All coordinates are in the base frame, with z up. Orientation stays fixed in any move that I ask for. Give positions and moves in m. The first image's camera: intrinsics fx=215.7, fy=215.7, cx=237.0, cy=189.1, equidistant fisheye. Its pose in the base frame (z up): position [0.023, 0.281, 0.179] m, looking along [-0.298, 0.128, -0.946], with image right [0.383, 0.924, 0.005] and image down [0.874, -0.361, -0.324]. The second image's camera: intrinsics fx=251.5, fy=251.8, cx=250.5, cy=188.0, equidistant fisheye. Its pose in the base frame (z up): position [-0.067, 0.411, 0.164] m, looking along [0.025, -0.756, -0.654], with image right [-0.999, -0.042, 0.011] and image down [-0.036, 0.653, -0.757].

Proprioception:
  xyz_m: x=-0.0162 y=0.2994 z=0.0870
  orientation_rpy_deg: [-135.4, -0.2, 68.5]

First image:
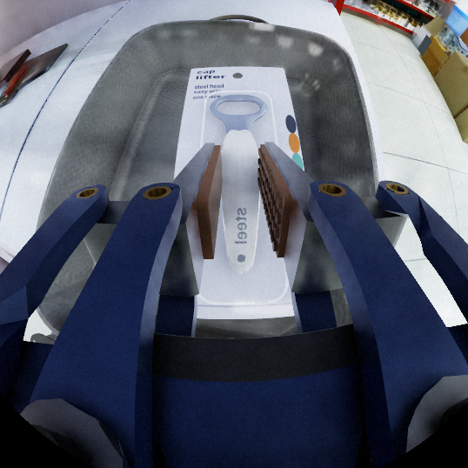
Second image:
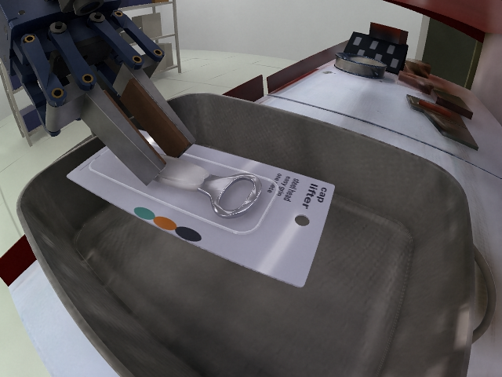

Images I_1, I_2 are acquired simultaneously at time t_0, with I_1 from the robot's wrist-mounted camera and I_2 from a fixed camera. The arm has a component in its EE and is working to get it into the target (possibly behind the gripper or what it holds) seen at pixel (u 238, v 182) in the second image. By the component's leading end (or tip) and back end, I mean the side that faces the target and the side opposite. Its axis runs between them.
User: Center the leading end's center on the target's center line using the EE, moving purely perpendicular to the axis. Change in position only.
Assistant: x=-0.0303 y=-0.0112 z=0.0000
